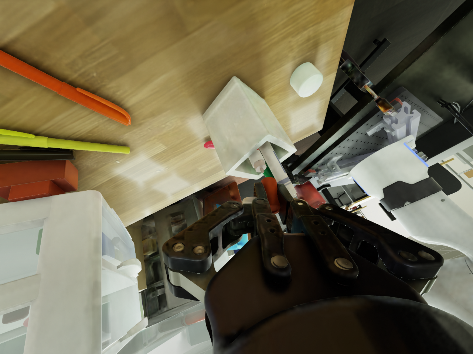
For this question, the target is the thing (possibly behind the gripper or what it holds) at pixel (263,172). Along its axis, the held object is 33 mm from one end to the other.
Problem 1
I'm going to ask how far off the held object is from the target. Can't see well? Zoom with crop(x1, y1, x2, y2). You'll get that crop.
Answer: crop(230, 150, 330, 250)
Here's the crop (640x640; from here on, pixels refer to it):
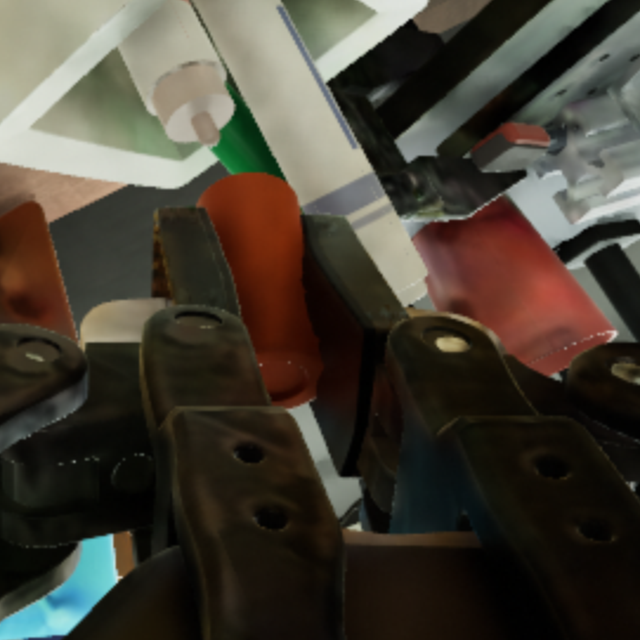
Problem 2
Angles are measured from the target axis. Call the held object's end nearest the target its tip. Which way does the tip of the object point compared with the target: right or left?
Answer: Right
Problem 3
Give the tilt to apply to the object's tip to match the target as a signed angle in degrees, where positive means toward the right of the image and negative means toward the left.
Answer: -12°
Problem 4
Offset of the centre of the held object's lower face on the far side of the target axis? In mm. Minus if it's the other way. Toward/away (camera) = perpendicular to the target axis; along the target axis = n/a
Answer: -0.2
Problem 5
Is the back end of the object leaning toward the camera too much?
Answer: Yes
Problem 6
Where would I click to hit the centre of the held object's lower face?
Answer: [246, 208]
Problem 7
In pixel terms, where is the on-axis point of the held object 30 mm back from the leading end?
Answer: [272, 364]
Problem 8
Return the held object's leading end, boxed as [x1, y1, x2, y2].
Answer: [195, 171, 298, 243]
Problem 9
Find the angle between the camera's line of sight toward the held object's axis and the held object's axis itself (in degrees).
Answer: 45°
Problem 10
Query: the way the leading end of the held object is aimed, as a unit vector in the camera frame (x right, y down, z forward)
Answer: [0.02, -0.68, 0.73]
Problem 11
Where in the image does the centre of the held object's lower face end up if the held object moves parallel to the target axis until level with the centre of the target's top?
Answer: [213, 143]
